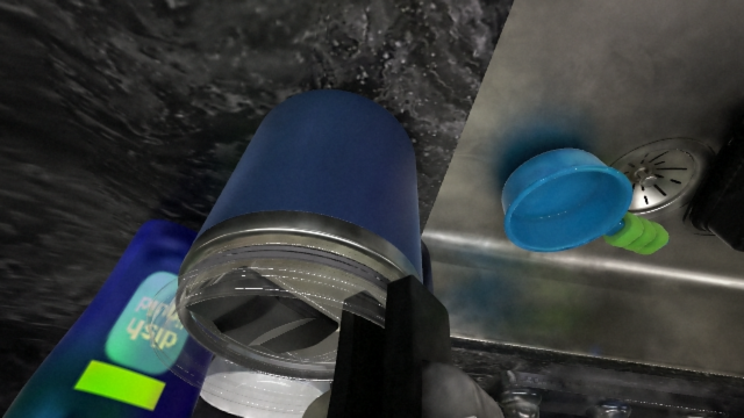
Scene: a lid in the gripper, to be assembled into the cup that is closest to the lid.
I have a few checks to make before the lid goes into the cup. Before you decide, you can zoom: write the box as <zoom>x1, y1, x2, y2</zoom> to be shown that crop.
<zoom>140, 18, 540, 418</zoom>
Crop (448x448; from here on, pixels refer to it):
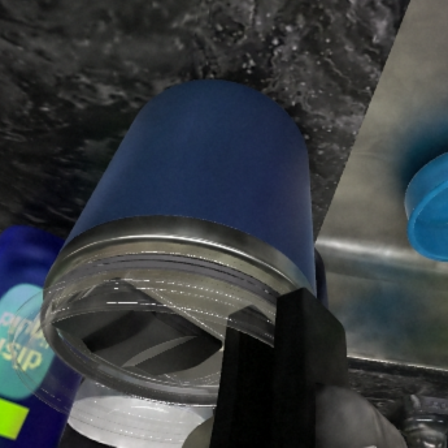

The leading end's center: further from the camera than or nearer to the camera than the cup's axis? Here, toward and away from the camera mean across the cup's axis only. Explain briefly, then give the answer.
Leading end at x=181, y=332, cup at x=182, y=330
Gap along the axis ≈ 2.8 mm
Pushed straight in, it lands at x=182, y=324
Its miss has a component of 5.9 px nearer to the camera
Scale that way ≈ 1.63 px/mm
Offset = 5.9 / 1.63 = 3.6 mm
Answer: Nearer
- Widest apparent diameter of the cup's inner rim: 259 px
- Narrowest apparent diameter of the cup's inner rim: 137 px
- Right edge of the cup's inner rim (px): x=302, y=352
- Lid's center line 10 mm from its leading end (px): x=174, y=362
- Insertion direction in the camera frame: [0.05, -0.67, 0.74]
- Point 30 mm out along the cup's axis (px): x=160, y=427
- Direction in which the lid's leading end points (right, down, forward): [0.05, -0.67, 0.74]
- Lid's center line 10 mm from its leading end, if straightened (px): x=174, y=362
